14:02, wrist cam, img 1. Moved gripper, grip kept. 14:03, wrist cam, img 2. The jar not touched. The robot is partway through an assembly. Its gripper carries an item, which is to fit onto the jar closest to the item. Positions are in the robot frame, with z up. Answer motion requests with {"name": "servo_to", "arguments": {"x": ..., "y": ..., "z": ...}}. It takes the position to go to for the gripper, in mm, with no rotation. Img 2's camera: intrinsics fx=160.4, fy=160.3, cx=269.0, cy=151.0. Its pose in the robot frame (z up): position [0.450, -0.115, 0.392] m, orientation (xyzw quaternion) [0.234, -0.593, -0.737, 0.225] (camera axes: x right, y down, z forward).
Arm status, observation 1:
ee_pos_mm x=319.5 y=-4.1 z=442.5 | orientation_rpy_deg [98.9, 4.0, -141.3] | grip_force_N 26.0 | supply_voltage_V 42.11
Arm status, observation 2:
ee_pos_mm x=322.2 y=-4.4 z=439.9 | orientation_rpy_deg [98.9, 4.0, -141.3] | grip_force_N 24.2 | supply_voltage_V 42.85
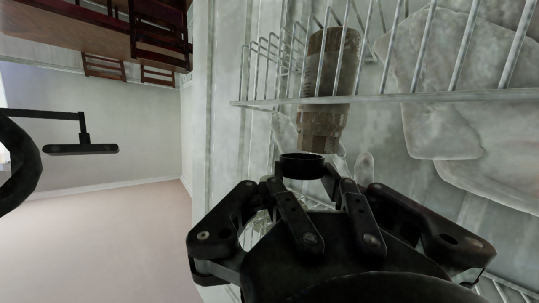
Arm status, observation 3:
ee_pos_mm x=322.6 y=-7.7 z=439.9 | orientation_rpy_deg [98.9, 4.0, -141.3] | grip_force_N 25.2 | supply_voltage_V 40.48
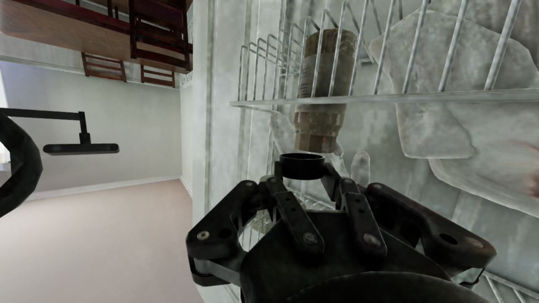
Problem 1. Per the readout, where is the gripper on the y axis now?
-7.7

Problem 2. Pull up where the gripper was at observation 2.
x=322.2 y=-4.4 z=439.9

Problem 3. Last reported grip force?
25.2 N
